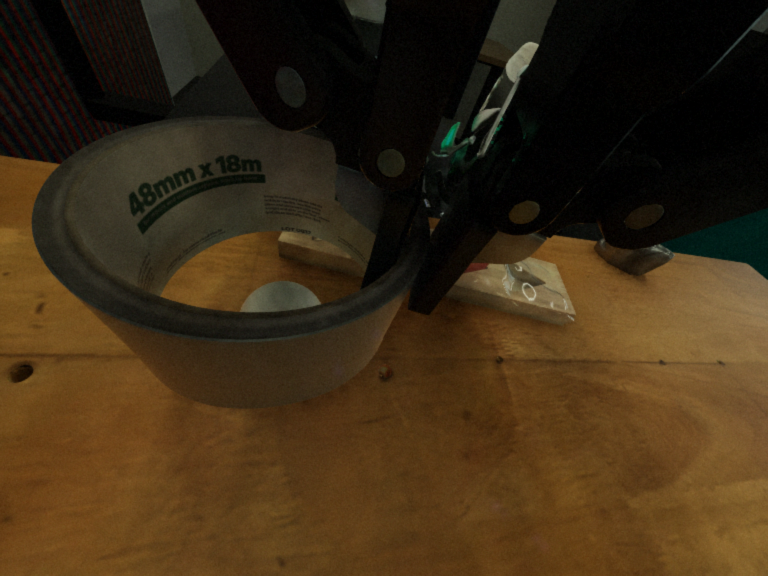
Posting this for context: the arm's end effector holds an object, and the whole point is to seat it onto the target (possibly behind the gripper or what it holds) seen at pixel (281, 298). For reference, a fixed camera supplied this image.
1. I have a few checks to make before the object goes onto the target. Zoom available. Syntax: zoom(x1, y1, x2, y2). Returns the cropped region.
zoom(80, 150, 490, 560)
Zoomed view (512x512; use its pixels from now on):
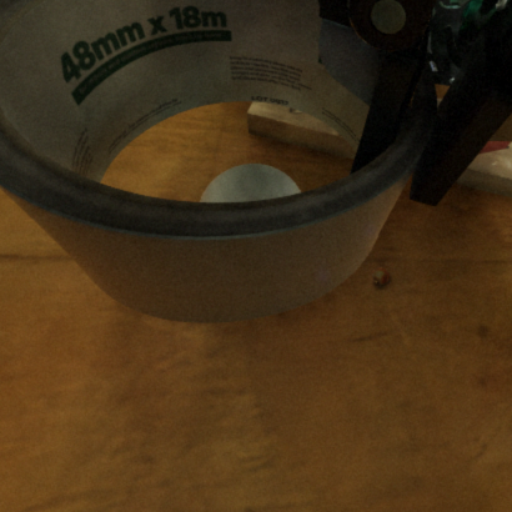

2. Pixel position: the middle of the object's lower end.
(247, 179)

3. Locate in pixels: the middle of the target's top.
(252, 185)

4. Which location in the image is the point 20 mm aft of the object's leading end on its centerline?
(244, 137)

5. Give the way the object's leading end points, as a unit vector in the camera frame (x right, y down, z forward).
[-0.24, 0.61, 0.75]

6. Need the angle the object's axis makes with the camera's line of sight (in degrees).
37

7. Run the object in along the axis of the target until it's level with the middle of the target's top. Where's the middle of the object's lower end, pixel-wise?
(248, 196)

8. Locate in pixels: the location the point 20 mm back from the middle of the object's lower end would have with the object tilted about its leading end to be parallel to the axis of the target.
(244, 137)

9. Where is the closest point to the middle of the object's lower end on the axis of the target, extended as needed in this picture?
(251, 168)

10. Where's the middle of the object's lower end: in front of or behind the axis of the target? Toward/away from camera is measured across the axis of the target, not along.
in front
